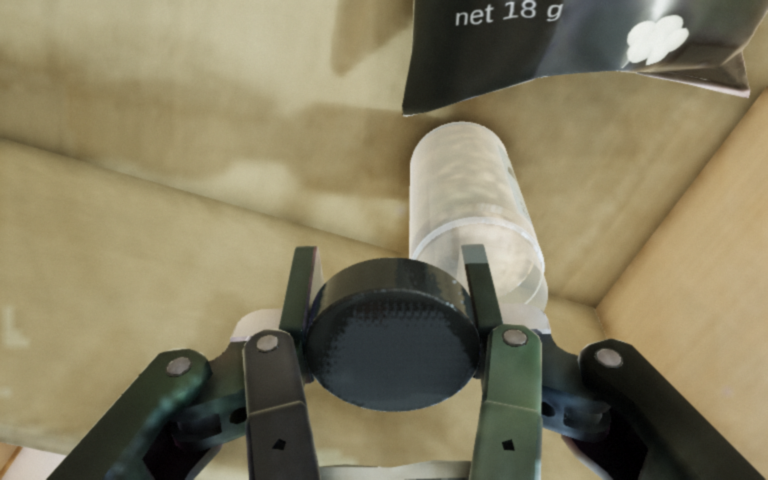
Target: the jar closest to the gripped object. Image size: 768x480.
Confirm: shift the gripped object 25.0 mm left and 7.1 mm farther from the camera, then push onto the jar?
Not yet. That move goes the wrong way. Shift the gripped object 25.0 mm right and 7.1 mm farther from the camera. Then guide it straight on.
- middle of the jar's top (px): (480, 301)
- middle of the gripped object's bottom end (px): (392, 322)
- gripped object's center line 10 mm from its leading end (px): (392, 350)
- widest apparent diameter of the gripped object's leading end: 165 px
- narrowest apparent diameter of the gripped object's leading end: 120 px
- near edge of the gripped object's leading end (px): (382, 256)
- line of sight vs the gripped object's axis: 44°
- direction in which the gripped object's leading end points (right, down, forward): [0.02, -0.57, 0.82]
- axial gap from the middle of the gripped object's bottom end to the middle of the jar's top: 13.8 mm
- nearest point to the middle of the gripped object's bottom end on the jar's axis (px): (486, 335)
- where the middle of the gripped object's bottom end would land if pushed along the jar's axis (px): (393, 289)
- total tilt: 1°
